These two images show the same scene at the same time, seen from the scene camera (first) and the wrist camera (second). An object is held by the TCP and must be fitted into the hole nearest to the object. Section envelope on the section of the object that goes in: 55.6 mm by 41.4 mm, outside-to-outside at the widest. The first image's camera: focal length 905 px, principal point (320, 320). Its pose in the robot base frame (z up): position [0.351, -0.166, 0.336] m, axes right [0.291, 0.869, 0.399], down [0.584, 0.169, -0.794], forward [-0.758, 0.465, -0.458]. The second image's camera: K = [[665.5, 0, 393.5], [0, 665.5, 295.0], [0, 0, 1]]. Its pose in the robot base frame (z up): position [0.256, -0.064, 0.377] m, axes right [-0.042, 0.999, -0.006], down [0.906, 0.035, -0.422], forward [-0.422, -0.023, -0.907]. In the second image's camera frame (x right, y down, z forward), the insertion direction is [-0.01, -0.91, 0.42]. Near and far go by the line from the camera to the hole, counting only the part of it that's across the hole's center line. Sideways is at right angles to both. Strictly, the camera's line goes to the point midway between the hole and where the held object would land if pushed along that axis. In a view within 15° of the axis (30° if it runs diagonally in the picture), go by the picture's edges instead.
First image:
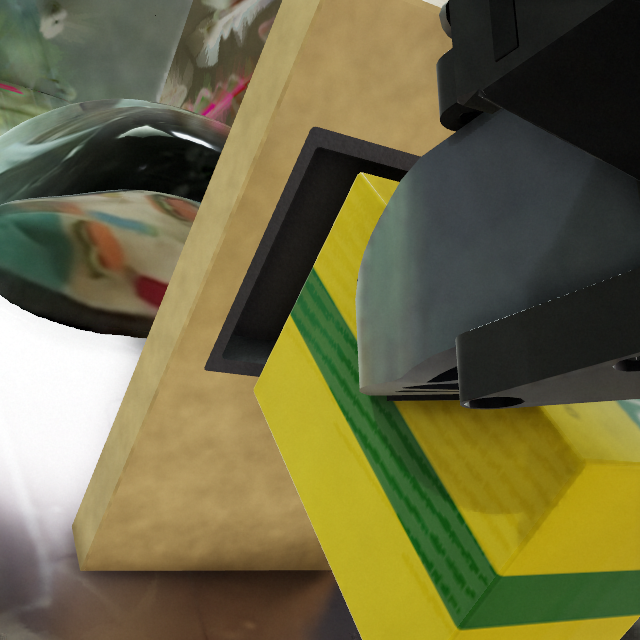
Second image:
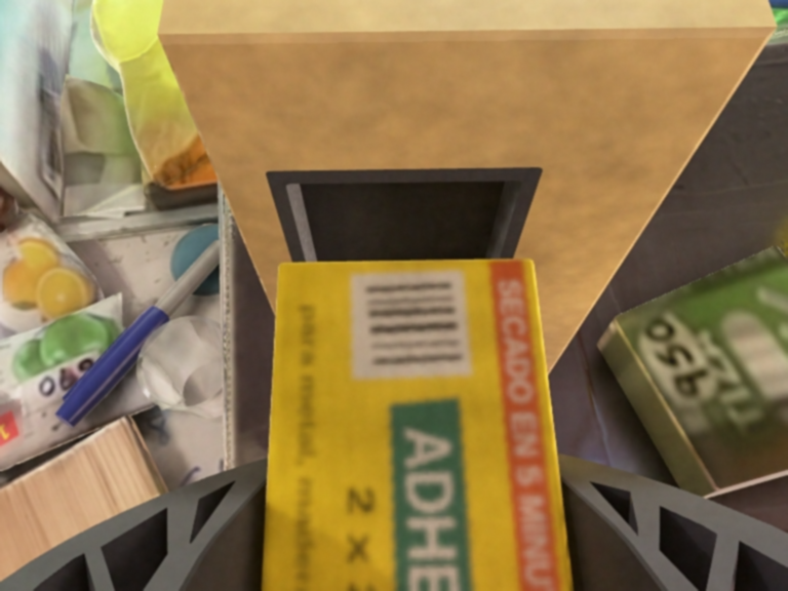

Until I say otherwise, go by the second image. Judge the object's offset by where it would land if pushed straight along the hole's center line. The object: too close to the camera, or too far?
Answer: Too close
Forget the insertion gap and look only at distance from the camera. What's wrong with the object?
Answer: Too close to the camera.
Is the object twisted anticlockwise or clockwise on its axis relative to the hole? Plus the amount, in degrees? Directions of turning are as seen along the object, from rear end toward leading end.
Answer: 0°
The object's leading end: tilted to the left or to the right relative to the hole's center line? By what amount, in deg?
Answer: Left, 2°
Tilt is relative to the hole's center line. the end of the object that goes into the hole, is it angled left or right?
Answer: left
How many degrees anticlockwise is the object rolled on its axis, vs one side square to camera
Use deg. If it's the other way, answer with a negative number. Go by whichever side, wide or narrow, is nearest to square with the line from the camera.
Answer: -1
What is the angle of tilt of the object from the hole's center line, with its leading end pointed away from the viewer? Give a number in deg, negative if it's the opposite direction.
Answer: -1
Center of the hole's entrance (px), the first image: (346, 274)
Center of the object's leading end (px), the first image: (382, 300)
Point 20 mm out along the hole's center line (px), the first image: (379, 326)
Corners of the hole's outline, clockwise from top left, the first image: (317, 145), (474, 189), (369, 377), (220, 358)
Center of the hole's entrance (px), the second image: (402, 257)
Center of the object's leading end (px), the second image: (404, 320)
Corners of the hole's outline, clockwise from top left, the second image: (285, 183), (522, 180), (484, 308), (318, 311)
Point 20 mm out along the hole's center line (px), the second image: (404, 344)
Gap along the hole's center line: 17 mm
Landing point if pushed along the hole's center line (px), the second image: (402, 247)
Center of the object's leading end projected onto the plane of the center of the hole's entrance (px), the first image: (354, 258)
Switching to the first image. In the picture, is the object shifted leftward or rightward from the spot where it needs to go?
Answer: It's shifted rightward.
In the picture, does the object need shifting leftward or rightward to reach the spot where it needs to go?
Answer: It needs shifting leftward.
